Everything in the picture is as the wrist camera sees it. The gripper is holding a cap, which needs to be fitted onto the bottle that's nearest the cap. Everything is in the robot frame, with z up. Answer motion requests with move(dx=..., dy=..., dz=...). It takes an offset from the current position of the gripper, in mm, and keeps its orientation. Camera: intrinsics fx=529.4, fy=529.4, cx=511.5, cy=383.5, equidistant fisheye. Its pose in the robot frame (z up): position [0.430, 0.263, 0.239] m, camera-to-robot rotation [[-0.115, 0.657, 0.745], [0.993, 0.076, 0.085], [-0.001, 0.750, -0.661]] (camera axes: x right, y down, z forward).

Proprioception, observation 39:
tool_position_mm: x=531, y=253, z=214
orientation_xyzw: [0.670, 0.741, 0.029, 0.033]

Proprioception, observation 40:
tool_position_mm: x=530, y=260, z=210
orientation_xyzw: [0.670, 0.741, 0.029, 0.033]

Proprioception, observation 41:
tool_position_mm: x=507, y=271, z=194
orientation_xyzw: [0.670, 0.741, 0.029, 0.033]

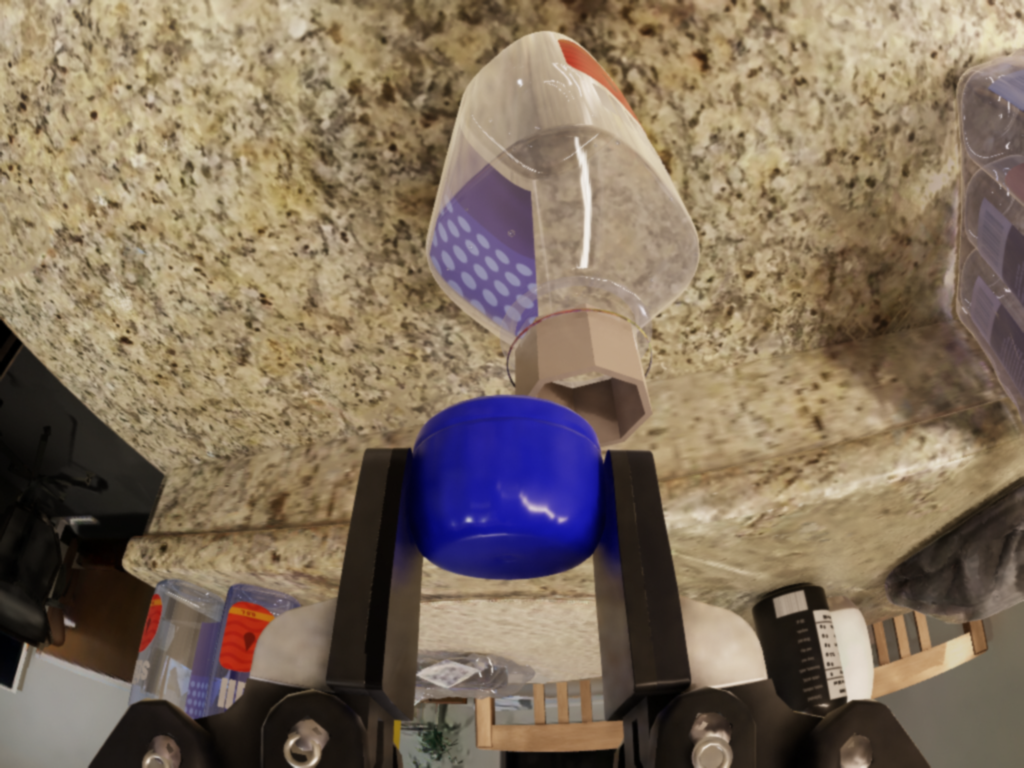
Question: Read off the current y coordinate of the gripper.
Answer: 271

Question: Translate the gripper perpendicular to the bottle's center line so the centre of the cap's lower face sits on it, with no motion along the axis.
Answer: move(dx=3, dy=15, dz=0)
